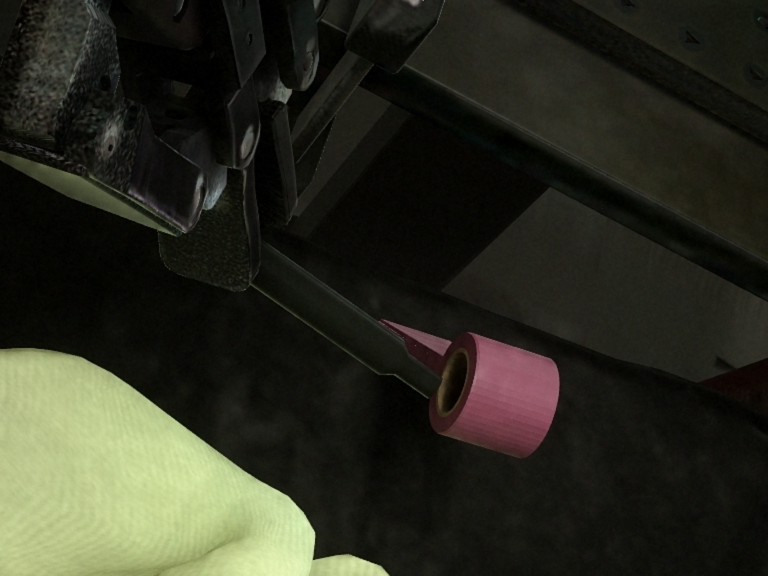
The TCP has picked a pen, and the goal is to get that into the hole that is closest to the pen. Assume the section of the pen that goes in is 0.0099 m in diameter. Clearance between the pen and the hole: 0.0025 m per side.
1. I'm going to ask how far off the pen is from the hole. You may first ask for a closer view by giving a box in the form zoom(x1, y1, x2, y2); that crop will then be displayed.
zoom(320, 310, 500, 490)
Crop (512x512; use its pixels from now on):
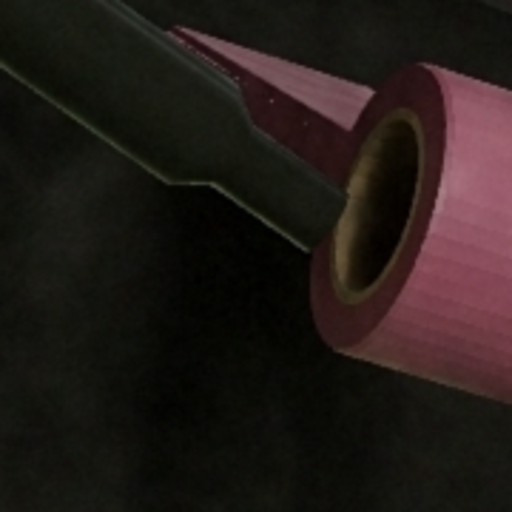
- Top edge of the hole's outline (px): [403, 119]
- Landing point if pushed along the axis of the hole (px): [354, 230]
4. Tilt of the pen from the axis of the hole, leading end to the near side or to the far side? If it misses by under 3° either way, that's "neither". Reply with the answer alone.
Near side
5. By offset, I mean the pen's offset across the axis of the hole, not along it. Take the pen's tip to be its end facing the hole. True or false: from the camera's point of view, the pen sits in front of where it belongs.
False
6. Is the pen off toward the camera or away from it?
away
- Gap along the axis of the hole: 3 mm
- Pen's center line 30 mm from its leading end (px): [36, 16]
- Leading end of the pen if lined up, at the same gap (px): [349, 197]
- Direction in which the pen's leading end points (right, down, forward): [0.80, 0.57, 0.19]
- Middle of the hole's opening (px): [376, 206]
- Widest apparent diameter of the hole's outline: 182 px
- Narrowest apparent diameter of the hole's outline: 67 px
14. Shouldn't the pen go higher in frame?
Yes
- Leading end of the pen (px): [327, 221]
